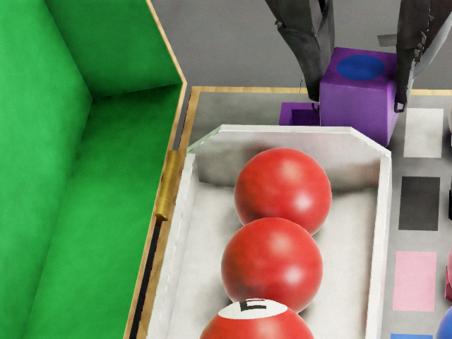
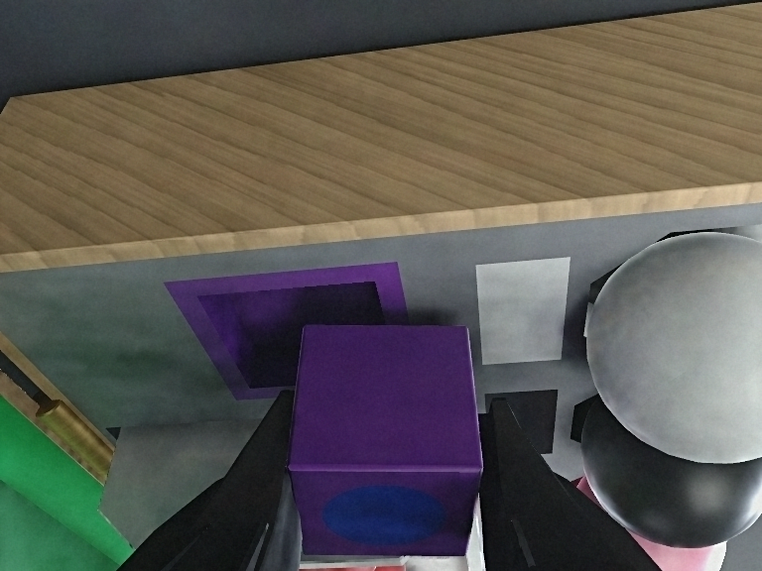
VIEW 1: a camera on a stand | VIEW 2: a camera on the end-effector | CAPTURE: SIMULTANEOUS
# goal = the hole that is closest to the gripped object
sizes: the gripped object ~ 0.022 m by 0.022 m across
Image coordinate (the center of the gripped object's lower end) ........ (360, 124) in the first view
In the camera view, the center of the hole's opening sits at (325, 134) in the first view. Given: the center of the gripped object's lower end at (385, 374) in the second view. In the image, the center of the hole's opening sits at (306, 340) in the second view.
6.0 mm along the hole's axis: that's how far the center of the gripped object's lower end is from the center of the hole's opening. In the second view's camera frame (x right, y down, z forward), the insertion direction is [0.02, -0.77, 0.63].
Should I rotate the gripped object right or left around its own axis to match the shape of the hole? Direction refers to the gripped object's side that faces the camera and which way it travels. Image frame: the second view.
left
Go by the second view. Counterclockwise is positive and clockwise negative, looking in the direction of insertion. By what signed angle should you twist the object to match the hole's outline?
+7°
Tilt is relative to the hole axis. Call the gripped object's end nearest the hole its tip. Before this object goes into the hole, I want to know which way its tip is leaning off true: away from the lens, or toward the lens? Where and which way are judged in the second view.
Away from the lens
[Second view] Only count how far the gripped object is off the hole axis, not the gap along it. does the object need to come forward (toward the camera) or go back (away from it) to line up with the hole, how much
back, 1 mm
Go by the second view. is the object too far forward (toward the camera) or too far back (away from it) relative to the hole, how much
too far forward, 1 mm
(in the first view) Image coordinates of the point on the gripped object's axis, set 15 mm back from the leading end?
(360, 86)
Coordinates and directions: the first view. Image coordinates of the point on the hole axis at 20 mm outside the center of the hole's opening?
(322, 88)
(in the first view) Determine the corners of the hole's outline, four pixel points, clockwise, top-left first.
(291, 108), (367, 110), (361, 161), (282, 159)
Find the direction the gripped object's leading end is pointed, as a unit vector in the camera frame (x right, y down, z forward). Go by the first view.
[0.05, 0.80, 0.59]
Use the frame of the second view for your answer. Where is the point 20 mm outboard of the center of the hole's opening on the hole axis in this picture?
(293, 465)
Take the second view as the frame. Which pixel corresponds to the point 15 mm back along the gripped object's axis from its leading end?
(384, 466)
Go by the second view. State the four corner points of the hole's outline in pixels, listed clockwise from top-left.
(196, 294), (378, 281), (399, 379), (247, 387)
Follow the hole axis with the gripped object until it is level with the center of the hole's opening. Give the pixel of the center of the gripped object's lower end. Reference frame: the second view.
(385, 340)
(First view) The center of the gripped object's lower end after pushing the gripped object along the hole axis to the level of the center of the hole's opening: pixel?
(361, 138)
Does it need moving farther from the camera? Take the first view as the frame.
Yes.
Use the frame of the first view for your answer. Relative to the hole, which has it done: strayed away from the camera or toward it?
toward
